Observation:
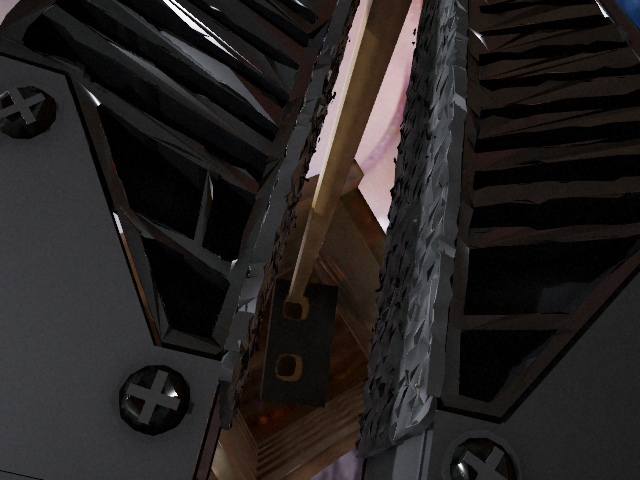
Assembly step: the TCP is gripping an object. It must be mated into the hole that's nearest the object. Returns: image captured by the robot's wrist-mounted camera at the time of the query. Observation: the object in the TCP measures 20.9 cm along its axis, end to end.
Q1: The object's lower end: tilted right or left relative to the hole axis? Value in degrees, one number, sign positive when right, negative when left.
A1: -1
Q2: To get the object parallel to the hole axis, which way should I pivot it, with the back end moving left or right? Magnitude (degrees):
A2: 1° left
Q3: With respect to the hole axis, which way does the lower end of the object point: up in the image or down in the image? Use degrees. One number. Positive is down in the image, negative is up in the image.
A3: 10
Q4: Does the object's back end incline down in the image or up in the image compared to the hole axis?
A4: up
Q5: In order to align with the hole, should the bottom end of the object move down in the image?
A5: yes
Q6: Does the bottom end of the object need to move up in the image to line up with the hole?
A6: no
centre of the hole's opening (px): (296, 307)
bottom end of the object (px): (294, 297)
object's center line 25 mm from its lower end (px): (300, 279)
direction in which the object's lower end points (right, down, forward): [-0.11, 0.32, 0.94]
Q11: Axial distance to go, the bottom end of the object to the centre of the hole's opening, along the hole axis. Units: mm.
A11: Unclear when looking along the axis: probably 0 to 16 mm. A side view would help.
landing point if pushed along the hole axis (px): (294, 297)
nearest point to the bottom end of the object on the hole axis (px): (296, 306)
